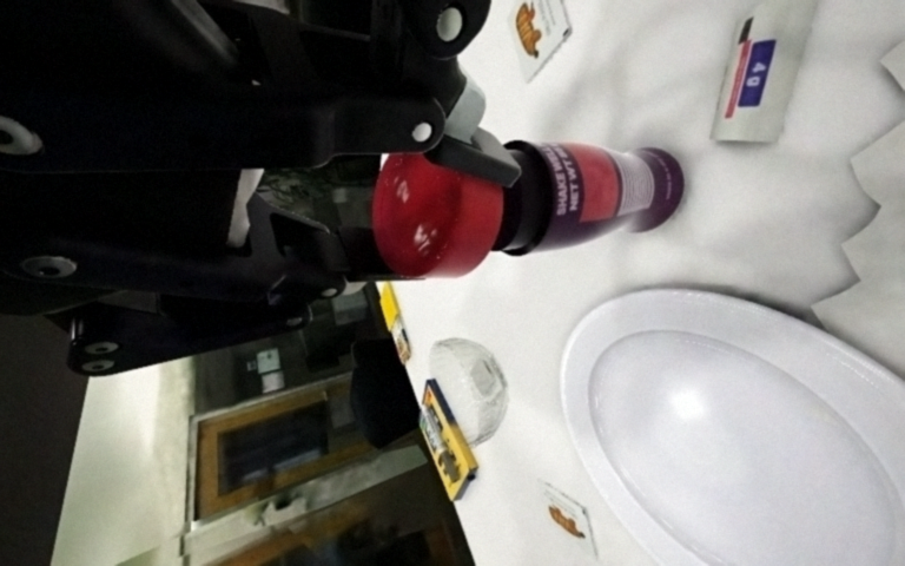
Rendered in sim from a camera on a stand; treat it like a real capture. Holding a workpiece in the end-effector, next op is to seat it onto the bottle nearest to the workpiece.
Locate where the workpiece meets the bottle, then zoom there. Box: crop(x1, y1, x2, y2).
crop(330, 110, 580, 360)
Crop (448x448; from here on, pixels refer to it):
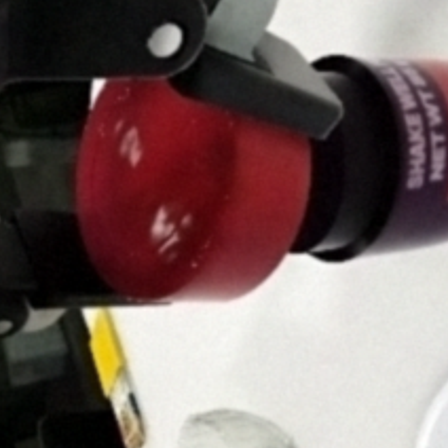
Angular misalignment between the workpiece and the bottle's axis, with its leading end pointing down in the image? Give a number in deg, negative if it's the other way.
12
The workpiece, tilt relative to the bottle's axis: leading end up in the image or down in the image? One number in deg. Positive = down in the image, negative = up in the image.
12
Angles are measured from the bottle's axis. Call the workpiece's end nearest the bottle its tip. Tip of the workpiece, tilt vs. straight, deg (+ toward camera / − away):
-17°
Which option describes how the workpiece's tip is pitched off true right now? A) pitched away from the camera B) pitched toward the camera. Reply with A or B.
A
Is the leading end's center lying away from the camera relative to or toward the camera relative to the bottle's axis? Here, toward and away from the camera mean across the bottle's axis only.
Toward
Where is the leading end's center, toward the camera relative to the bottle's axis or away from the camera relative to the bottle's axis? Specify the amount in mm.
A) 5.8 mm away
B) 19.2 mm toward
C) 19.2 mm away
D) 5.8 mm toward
D
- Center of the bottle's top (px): (287, 167)
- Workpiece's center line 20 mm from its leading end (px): (141, 171)
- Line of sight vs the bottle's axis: 55°
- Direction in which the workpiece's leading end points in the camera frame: [0.71, -0.01, 0.71]
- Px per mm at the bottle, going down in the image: 4.3
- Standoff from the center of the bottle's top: 22.5 mm
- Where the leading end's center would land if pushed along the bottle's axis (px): (302, 179)
